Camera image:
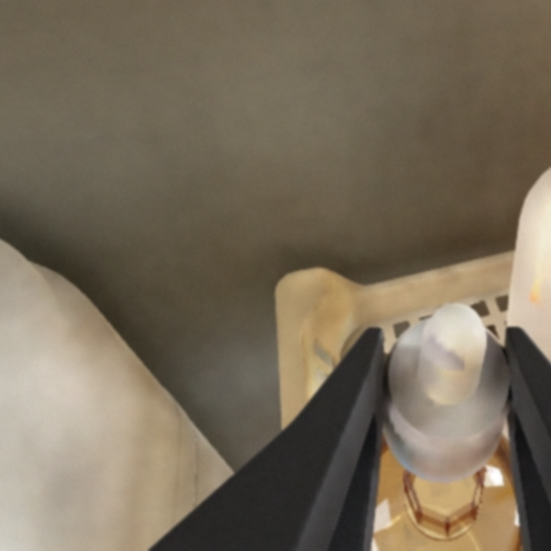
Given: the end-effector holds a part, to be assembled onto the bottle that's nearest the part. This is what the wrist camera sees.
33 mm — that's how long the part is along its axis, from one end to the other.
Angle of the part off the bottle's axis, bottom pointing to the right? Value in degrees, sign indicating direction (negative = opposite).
-0.3

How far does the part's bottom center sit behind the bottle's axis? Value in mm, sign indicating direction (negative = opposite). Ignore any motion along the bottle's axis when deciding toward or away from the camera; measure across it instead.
+1.7

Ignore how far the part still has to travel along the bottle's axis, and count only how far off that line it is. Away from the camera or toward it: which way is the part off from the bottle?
away

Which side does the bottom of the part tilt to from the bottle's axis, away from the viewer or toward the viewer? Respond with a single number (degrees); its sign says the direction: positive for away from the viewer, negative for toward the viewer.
+0.6
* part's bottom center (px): (442, 411)
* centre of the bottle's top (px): (443, 472)
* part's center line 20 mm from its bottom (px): (442, 368)
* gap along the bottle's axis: 32.2 mm
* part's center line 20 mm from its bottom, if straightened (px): (442, 367)
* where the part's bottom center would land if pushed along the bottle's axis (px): (443, 464)
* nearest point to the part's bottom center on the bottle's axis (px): (443, 420)
